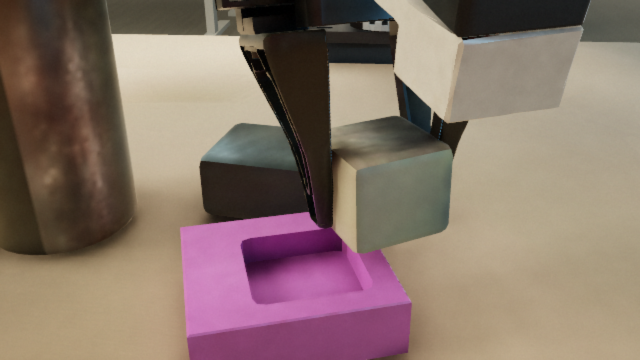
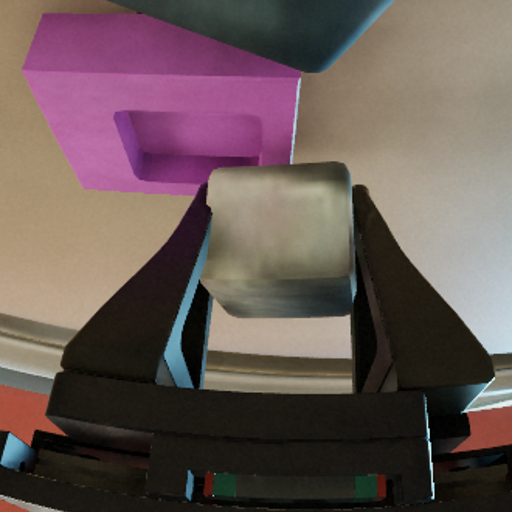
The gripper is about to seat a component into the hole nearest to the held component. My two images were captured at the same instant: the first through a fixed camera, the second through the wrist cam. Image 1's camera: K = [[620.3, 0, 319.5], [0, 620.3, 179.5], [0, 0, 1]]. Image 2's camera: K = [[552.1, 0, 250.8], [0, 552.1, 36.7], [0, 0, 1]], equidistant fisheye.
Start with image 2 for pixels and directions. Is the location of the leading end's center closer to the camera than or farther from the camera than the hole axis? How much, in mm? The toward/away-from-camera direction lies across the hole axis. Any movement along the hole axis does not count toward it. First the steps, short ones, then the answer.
Image 2: leading end at [286, 192], hole at [192, 152]
Image 1: leading end at [378, 221], hole at [303, 262]
Let g be the gap along the axis, d the offset away from image 2's camera, and s the offset to the right in image 2
s ≈ 29.9 mm
In image 2 it looks 9.6 mm out along the axis: 0.86 g + 0.5 d - 0.05 s = 9.6
In image 1 it looks 14.9 mm out along the axis: 0.83 g - 0.56 d + 0.08 s = 14.9
Solving: g = 13.9 mm, d = -1.7 mm
Final answer: closer, 1.7 mm
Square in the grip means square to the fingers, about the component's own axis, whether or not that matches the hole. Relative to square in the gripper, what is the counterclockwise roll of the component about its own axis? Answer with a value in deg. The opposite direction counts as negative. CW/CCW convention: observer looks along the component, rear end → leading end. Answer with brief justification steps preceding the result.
Across its leading end, its midline runs from [225, 195] to [349, 189]
Square in the fingers, that would run from [223, 191] to [349, 193]
So it's rolled about 8° counterclockwise
Final answer: 8
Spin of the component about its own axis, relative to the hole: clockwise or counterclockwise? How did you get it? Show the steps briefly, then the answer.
Across its leading end, its midline runs from [225, 195] to [349, 189]
Matched to the hole, that would run from [223, 190] to [348, 194]
So it's rolled about 10° counterclockwise
Final answer: counterclockwise
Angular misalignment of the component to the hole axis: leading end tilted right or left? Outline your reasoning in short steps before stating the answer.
Leading end at [286, 192]
30 mm back along its center line: [283, 286]
If it were straight, that would be at [286, 286]
The difference has a component of 2.9 px left
At about 3.59 px/mm, that's 2.9 / 3.59 = 0.8 mm
Its rear end leans asin(0.8 / 30) = 2° that way, so its leading end points right
Final answer: right
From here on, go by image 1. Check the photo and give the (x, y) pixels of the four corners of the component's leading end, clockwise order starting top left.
[313, 211], [397, 190], [448, 232], [356, 258]
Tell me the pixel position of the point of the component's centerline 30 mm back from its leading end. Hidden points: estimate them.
[379, 150]
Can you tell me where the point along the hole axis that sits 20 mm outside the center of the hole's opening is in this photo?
[302, 217]
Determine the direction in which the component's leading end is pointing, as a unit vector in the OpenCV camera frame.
[0.03, 0.90, 0.44]
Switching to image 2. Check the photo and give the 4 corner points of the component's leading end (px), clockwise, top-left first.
[210, 164], [346, 156], [351, 215], [238, 220]
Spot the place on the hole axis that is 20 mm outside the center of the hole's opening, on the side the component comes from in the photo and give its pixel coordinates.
[186, 208]
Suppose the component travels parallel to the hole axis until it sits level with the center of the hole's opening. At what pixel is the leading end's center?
[286, 153]
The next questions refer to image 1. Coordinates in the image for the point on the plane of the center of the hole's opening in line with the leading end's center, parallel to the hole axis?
[377, 251]
